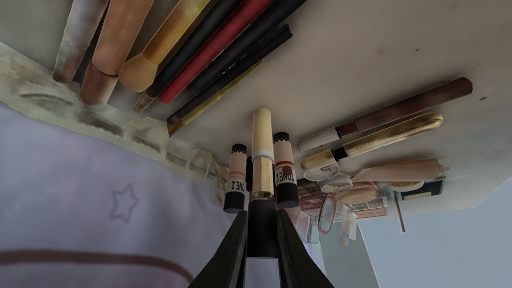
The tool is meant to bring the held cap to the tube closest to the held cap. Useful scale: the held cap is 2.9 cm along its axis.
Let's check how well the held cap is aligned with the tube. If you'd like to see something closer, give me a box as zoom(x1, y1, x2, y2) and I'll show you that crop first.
zoom(210, 170, 310, 270)
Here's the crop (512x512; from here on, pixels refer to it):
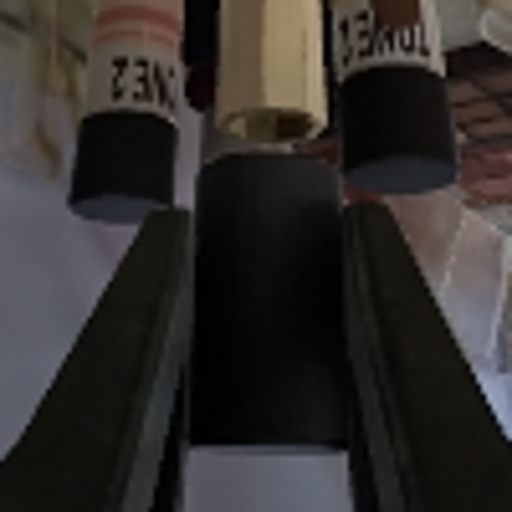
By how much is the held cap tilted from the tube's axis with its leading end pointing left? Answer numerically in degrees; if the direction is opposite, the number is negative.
0
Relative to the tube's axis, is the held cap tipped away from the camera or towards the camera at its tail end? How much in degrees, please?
towards, 1°
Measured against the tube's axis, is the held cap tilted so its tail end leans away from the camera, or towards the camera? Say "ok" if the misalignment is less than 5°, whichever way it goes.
ok
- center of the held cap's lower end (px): [268, 173]
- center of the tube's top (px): [271, 127]
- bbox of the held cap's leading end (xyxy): [196, 148, 341, 196]
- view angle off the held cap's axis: 72°
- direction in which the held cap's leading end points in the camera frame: [0.02, -0.79, 0.62]
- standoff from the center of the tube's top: 5.4 mm
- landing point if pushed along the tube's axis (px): [267, 132]
